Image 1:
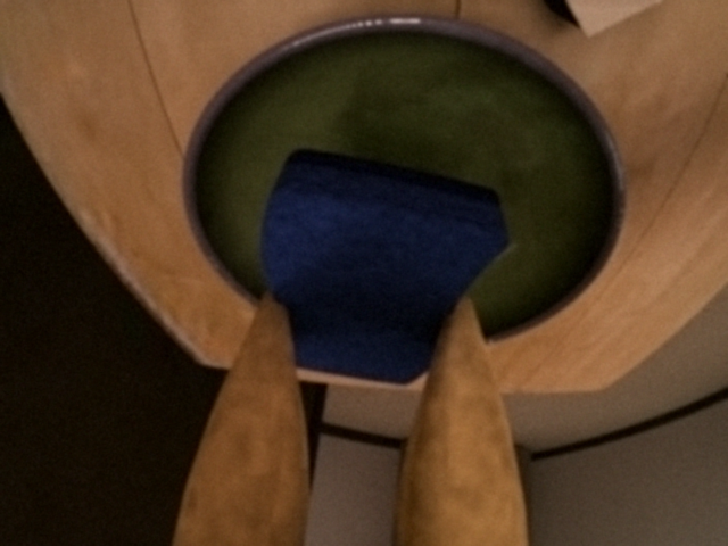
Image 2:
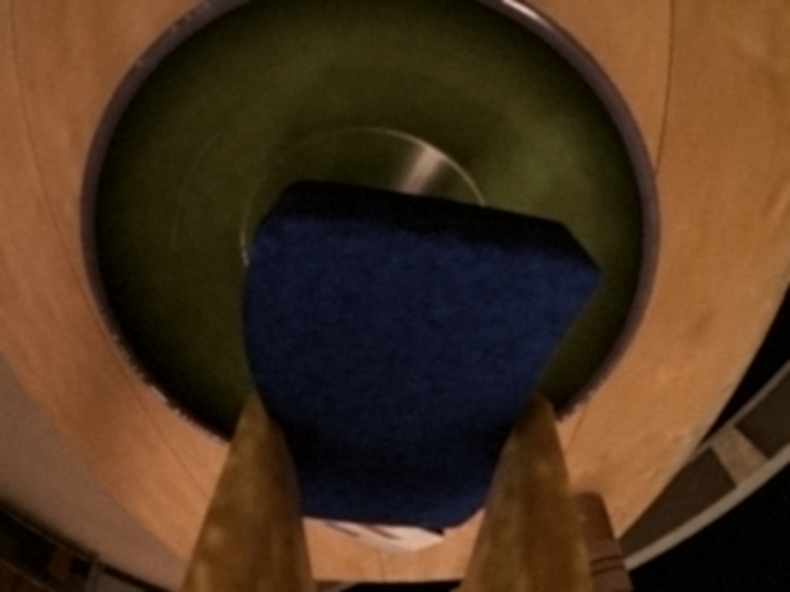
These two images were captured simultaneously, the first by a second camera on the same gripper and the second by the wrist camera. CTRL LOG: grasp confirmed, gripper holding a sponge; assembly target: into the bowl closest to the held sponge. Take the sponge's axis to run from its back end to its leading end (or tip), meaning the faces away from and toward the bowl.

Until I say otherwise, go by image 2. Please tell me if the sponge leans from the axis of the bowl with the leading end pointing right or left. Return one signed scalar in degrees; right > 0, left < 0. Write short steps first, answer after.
Leading end at [397, 381]
20 mm back along its center line: [397, 436]
If it were straight, that would be at [397, 436]
The difference has a component of 0.1 px left
At about 3.88 px/mm, that's 0.1 / 3.88 = 0.0 mm
Its back end leans asin(0.0 / 20) = 0° that way
Answer: 0

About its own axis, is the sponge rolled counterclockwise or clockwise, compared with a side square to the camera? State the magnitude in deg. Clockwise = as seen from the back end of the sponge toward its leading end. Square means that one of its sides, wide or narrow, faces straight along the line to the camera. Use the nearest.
5° clockwise

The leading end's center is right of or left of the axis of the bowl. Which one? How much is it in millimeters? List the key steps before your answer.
Leading end at [397, 381], bowl at [356, 319]
Gap along the axis ≈ 19.4 mm
Pushed straight in, it lands at [397, 339]
Its miss has a component of 41.5 px right
Scale that way ≈ 3.08 px/mm
Offset = 41.5 / 3.08 = 13.5 mm
Answer: 13.5 mm right

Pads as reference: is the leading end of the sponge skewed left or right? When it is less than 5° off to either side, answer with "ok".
ok

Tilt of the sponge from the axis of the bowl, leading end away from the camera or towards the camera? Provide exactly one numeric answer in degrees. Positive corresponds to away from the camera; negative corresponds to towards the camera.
-1

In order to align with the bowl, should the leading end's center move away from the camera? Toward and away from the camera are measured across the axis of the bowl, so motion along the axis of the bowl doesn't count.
No
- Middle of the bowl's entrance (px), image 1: [400, 258]
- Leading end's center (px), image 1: [368, 278]
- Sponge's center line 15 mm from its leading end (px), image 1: [365, 309]
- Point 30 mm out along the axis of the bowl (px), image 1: [397, 314]
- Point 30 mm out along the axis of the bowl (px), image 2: [348, 388]
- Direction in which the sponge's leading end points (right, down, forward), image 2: [0.00, -0.56, 0.83]
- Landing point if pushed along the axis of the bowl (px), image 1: [373, 243]
